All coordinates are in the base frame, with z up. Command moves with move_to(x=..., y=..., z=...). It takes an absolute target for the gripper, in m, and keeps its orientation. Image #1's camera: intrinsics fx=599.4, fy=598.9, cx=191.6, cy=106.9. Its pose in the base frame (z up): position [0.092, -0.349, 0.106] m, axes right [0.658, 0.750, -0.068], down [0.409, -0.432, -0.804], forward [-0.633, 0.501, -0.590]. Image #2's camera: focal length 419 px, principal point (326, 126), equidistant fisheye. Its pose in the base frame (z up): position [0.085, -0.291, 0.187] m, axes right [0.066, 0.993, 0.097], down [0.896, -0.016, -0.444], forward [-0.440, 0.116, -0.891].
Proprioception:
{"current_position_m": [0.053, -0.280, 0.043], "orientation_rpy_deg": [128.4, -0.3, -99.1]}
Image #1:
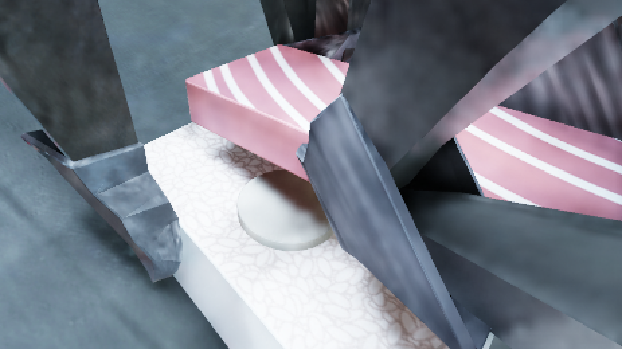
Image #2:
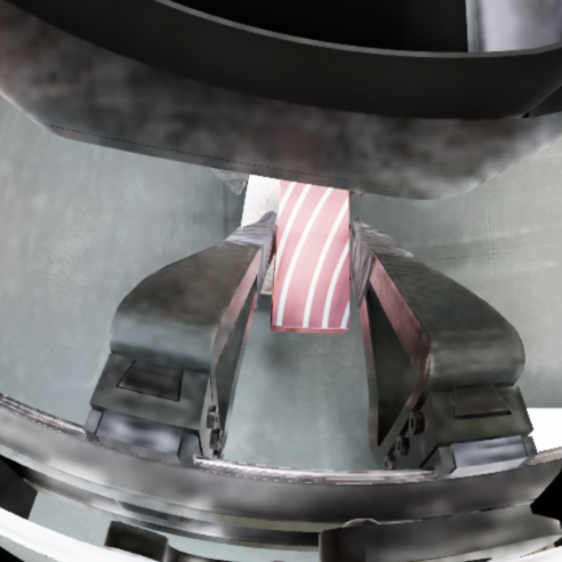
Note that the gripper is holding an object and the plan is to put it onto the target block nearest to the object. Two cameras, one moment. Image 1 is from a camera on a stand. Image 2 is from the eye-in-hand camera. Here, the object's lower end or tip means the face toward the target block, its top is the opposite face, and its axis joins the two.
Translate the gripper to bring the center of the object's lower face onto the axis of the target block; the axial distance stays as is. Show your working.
Now at [0.053, -0.280, 0.043]
Move by [-0.013, -0.007, 0.000]
x: 0.053 - 0.013 = 0.040
y: -0.280 - 0.007 = -0.287
z: 0.043 + 0.000 = 0.043
Answer: move_to(x=0.040, y=-0.287, z=0.043)
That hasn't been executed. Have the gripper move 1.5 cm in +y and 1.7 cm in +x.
move_to(x=0.070, y=-0.265, z=0.043)
